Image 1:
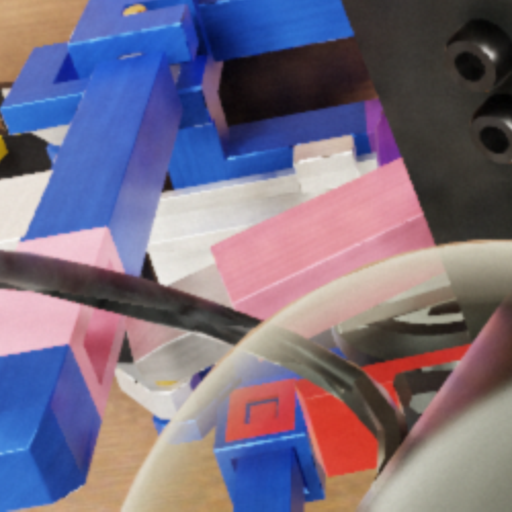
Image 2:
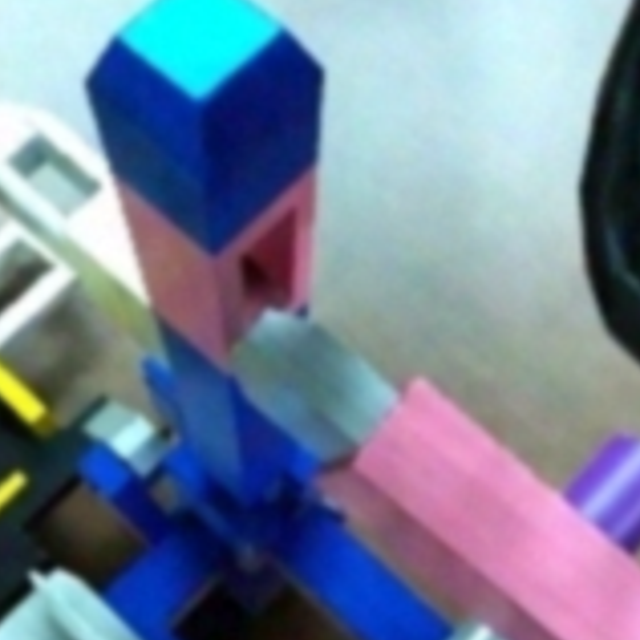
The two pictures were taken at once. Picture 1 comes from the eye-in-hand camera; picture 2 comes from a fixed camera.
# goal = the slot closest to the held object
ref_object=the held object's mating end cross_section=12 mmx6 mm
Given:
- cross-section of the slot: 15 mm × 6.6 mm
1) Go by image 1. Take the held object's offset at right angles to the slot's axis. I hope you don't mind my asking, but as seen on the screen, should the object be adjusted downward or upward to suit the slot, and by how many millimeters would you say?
Upward, 4.4 mm
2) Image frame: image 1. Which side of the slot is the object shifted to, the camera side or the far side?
The far side, 3.1 mm.
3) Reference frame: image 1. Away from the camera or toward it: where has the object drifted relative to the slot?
Away from it
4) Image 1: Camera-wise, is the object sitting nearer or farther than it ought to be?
farther
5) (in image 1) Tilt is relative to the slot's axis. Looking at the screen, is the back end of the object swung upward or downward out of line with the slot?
upward
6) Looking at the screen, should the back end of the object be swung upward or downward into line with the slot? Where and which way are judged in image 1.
downward
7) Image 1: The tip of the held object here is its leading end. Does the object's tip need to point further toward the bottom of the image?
No
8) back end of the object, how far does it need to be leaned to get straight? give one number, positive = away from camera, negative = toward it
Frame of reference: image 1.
-10°
